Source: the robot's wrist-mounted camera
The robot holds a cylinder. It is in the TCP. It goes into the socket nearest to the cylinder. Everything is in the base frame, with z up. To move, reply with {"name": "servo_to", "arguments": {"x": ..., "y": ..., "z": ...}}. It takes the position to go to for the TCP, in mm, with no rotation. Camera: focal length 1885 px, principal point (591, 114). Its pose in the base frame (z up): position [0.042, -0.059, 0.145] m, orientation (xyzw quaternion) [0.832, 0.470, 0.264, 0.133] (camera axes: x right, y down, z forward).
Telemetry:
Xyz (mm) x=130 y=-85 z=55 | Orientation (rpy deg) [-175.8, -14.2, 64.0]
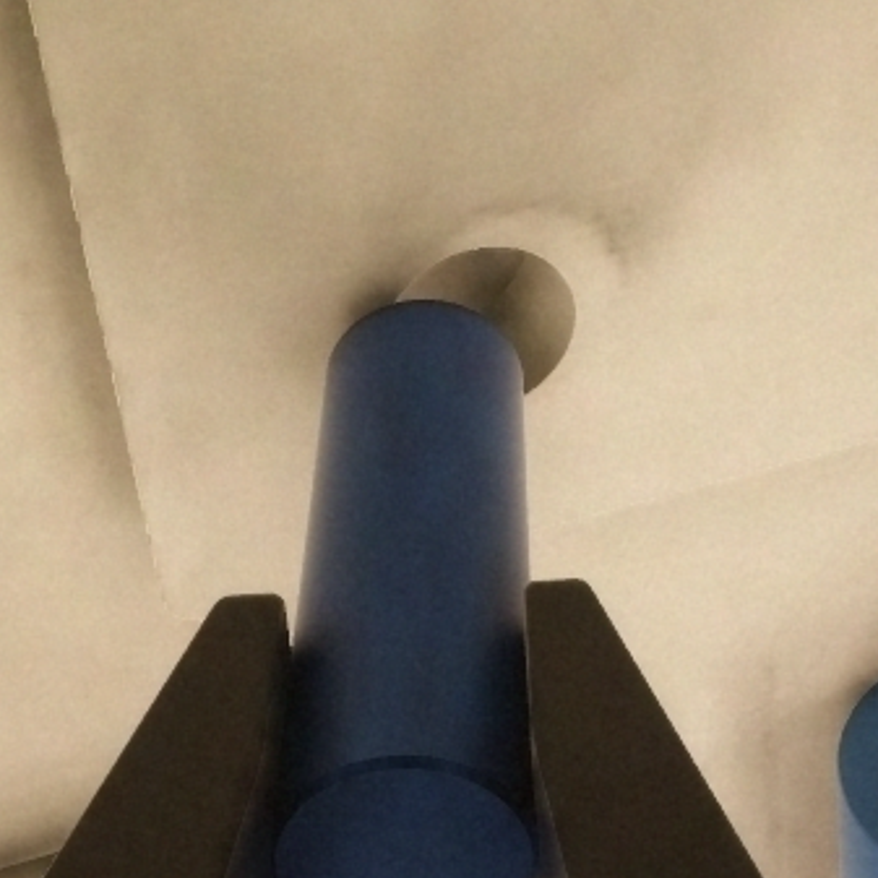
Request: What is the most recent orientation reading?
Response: [-175.8, -14.2, 64.0]
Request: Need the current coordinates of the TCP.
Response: x=130 y=-85 z=55
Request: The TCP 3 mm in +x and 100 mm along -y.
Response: {"name": "servo_to", "arguments": {"x": 133, "y": -185, "z": 55}}
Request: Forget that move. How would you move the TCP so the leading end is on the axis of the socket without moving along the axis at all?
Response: {"name": "servo_to", "arguments": {"x": 132, "y": -80, "z": 55}}
